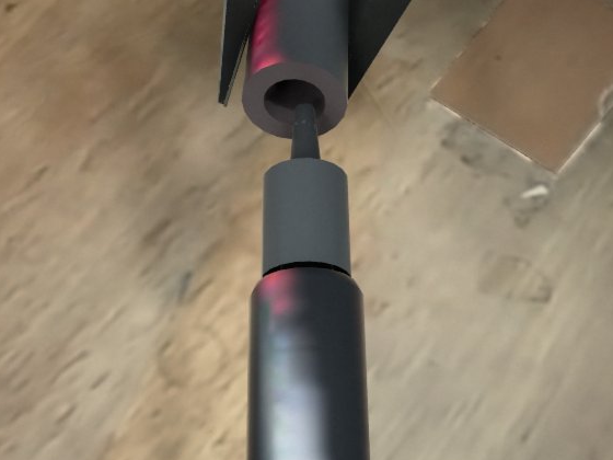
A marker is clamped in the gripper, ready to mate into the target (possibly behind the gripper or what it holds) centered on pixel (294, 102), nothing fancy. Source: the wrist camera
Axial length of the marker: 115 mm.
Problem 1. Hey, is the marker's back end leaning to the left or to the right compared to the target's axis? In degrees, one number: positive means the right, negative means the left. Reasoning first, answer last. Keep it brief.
Leading end at (304, 108)
30 mm back along its center line: (306, 299)
If it were straight, that would be at (294, 282)
The difference has a component of 13.2 px to the right
At about 8.01 px/mm, that's 13.2 / 8.01 = 1.6 mm
Its back end leans asin(1.6 / 30) = 3° that way, so its leading end points to the left
Final answer: 3

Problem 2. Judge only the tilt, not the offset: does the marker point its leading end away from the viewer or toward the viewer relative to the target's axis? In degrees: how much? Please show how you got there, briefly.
If it were straight, the marker would be seen about 44° from end-on
It's seen about 53° from end-on
Its back end leans 53 - 44 = 9° away from the viewer, so its leading end points toward the viewer
Final answer: 9 degrees toward

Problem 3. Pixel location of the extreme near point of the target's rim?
(295, 78)

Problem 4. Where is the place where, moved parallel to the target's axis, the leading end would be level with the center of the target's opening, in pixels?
(304, 101)
